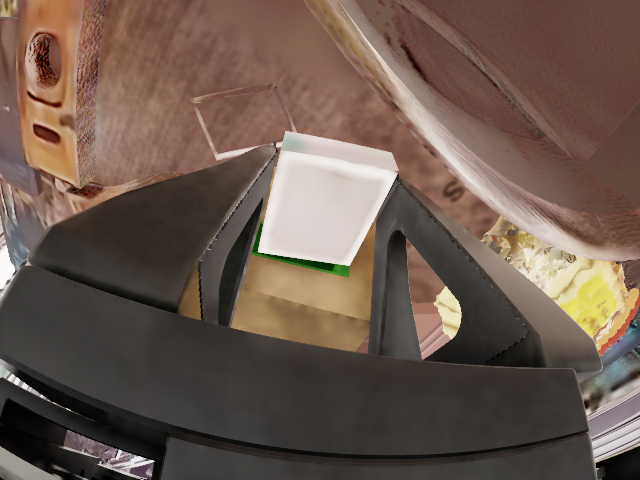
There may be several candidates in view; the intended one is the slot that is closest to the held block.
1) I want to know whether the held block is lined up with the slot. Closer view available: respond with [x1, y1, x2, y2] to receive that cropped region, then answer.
[210, 130, 410, 330]
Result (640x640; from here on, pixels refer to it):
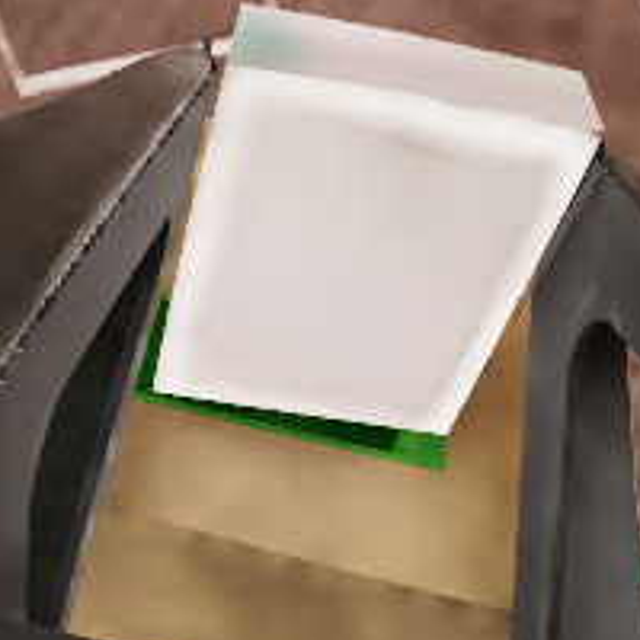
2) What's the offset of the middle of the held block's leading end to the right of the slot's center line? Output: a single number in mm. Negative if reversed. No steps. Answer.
3
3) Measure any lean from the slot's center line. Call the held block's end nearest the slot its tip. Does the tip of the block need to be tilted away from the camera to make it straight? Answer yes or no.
no
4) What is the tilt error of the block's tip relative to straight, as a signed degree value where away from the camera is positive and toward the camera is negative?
+3.1°
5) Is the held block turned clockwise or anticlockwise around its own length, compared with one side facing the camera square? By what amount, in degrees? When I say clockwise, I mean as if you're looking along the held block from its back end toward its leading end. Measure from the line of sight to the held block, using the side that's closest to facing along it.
11.7° anticlockwise
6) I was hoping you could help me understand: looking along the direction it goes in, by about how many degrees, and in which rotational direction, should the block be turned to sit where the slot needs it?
6.3° clockwise
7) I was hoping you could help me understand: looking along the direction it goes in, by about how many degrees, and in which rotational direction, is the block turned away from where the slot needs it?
6.3° counterclockwise
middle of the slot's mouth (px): (274, 379)
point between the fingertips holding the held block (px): (388, 150)
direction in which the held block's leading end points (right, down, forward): [-0.27, 0.68, 0.68]
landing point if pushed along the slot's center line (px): (300, 388)
